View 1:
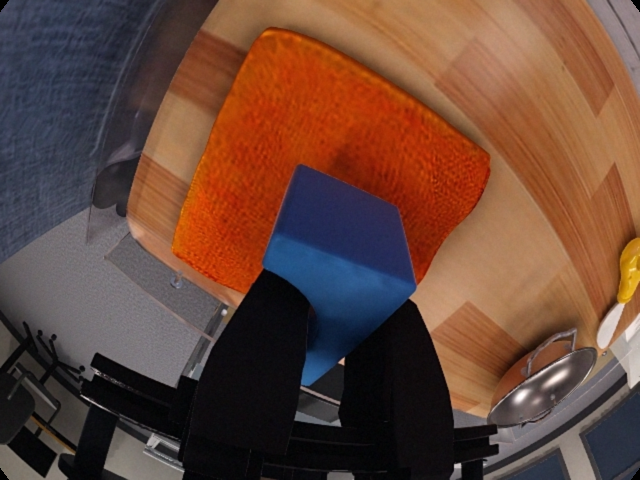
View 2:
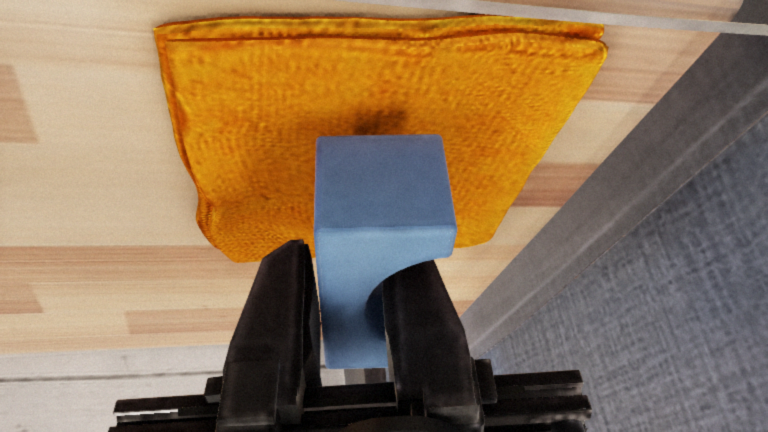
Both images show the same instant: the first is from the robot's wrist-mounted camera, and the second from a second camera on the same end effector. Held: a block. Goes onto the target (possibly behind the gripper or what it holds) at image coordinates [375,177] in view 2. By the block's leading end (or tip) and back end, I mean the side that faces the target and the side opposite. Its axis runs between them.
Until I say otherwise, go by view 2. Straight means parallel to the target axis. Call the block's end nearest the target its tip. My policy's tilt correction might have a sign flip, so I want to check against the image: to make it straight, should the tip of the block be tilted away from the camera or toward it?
The tip should be tilted toward the camera.
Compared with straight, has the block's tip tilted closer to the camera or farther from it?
Farther from the camera.
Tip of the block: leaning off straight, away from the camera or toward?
Away
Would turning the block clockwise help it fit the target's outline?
Yes.
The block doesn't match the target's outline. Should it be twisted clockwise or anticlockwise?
clockwise
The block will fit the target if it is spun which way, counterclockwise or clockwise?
clockwise
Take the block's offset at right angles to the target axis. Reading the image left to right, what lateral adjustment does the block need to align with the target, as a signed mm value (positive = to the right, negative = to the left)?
+1.3 mm
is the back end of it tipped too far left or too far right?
left
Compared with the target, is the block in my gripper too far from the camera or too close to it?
It's too close to the camera.
